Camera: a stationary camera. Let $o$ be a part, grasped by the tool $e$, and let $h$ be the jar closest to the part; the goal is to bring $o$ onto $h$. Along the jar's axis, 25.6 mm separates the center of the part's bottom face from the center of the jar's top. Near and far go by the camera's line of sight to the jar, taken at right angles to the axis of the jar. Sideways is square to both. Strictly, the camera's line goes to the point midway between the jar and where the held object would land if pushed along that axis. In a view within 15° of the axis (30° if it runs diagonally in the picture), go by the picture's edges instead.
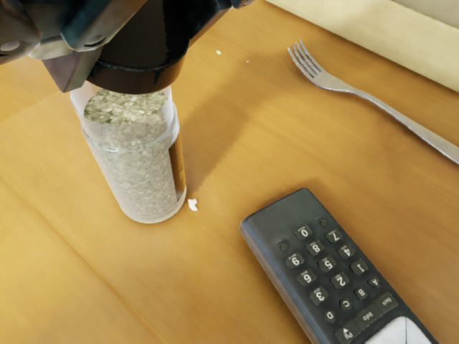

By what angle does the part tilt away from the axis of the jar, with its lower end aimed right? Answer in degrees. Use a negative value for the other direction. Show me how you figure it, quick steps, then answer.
Lower end at [125, 47]
10 mm back along its center line: [127, 25]
If it were straight, that would be at [119, 22]
The difference has a component of 6.9 px right
At about 2.9 px/mm, that's 6.9 / 2.9 = 2.4 mm
Its rear end leans asin(2.4 / 10) = 14° that way, so its lower end points left
Answer: -14
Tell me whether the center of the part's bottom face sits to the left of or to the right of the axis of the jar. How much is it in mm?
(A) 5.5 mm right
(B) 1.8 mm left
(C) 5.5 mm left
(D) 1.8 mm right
A
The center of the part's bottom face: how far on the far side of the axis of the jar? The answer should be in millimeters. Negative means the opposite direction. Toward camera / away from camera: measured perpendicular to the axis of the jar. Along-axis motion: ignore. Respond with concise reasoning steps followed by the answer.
Lower end at [125, 47], jar at [127, 109]
Gap along the axis ≈ 25.6 mm
Pushed straight on, it lands at [137, 97]
Its miss has a component of 9.4 px to the far side
Scale that way ≈ 1.58 px/mm
Offset = 9.4 / 1.58 = 5.9 mm
Answer: +5.9
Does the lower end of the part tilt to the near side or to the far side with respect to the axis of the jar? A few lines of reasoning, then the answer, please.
Lower end at [125, 47]
10 mm back along its center line: [127, 25]
If it were straight, that would be at [119, 22]
The difference has a component of 3.4 px to the near side
At about 1.61 px/mm, that's 3.4 / 1.61 = 2.1 mm
Its rear end leans asin(2.1 / 10) = 12° that way, so its lower end points to the far side
Answer: far side
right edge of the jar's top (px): [169, 100]
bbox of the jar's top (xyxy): [83, 81, 170, 142]
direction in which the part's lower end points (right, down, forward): [-0.35, 0.42, 0.83]
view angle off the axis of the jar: 47°
